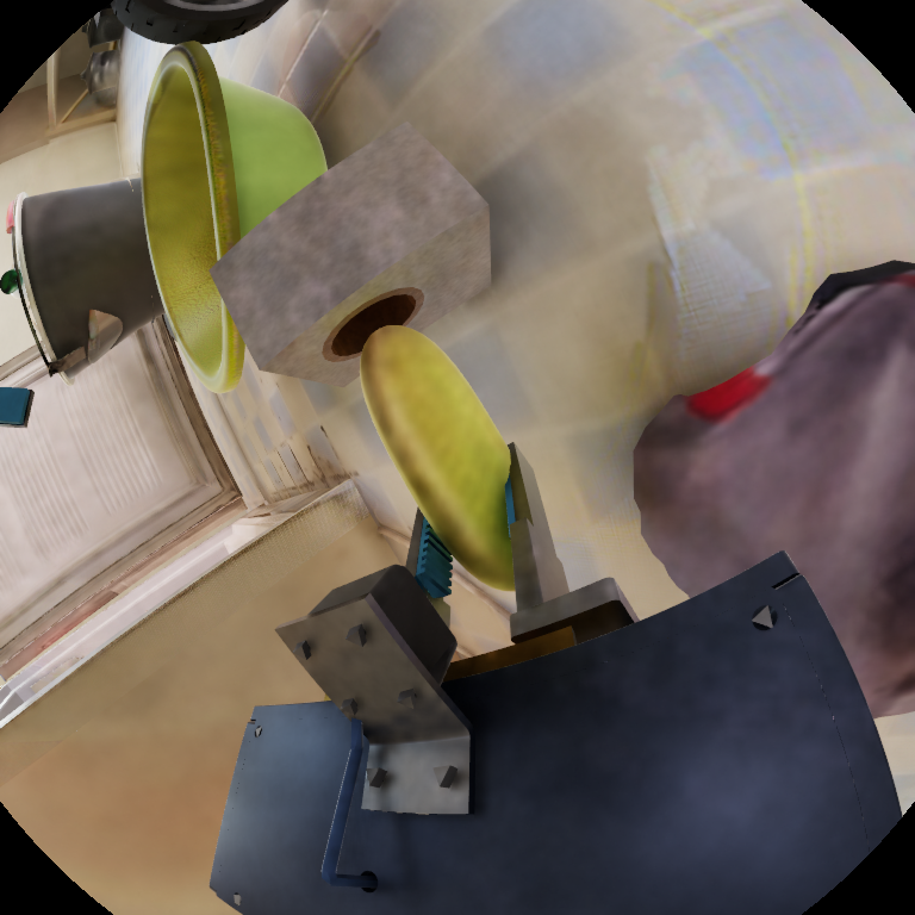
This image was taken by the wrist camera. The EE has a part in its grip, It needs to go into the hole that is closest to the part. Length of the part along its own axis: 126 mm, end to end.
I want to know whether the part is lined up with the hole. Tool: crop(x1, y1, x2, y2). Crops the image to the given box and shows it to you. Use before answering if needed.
crop(250, 190, 690, 630)
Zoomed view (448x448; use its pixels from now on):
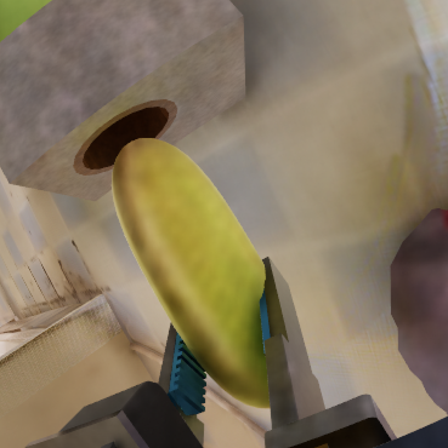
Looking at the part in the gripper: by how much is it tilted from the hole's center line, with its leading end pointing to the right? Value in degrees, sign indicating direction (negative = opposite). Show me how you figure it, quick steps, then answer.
Leading end at x=132, y=144
50 mm back along its center line: x=188, y=243
If it were straight, that would be at x=196, y=239
The difference has a component of 8.8 px to the left
At about 2.43 px/mm, that's 8.8 / 2.43 = 3.6 mm
Its back end leans asin(3.6 / 50) = 4° that way, so its leading end points to the right
=> 4
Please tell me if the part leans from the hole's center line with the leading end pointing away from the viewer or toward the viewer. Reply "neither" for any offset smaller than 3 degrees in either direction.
Away
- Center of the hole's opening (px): x=126, y=139
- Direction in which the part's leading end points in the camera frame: [-0.49, -0.87, 0.06]
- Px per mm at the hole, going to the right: 2.3
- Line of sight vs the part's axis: 65 degrees
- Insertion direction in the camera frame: [-0.56, -0.83, -0.03]
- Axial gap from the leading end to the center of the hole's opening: 3.5 mm
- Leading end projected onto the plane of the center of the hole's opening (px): x=128, y=138
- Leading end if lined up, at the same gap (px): x=130, y=145
